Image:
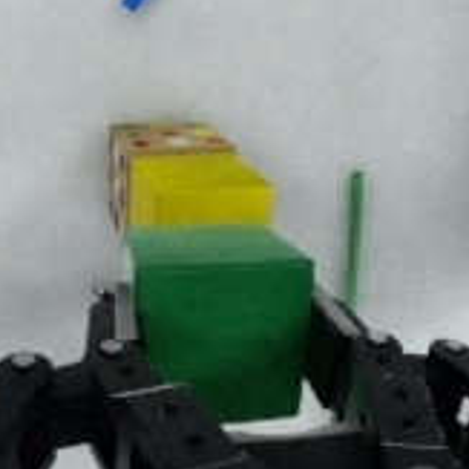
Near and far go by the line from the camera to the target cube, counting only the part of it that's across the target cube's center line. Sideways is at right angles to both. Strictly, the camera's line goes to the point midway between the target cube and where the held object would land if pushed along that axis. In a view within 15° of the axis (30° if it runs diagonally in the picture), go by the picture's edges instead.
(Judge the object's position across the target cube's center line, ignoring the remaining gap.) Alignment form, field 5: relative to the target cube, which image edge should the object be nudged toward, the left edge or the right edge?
Right edge
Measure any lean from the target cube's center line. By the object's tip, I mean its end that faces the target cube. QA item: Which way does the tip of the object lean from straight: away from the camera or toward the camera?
The tip leans 13° away from the camera.
